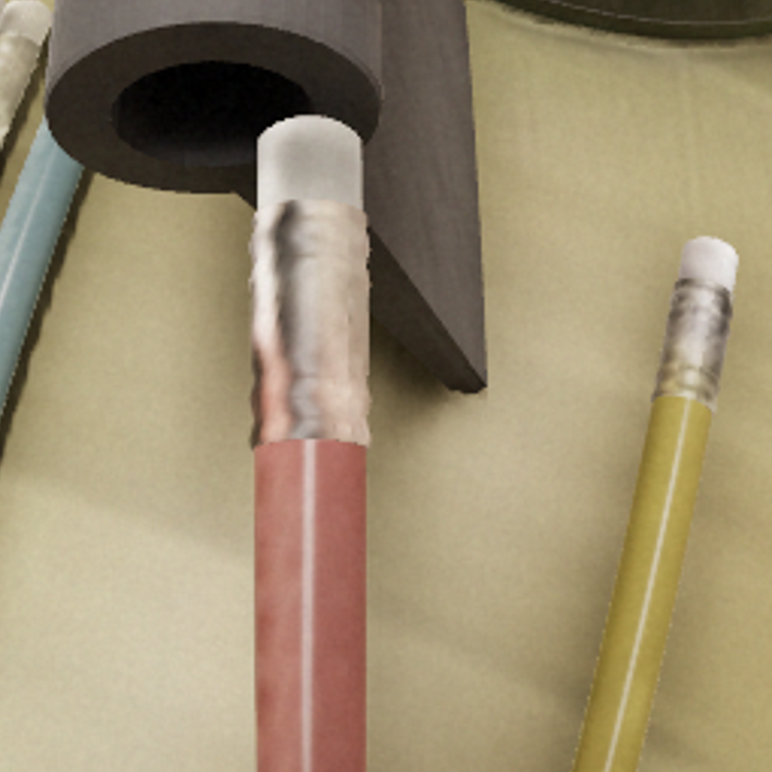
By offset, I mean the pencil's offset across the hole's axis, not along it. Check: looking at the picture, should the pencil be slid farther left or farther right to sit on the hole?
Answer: Farther left

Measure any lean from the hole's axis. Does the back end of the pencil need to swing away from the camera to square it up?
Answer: No

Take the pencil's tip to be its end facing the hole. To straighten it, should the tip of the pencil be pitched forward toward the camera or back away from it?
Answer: The tip should be pitched back away from the camera.

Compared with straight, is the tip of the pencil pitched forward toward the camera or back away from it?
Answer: The tip is pitched forward toward the camera.
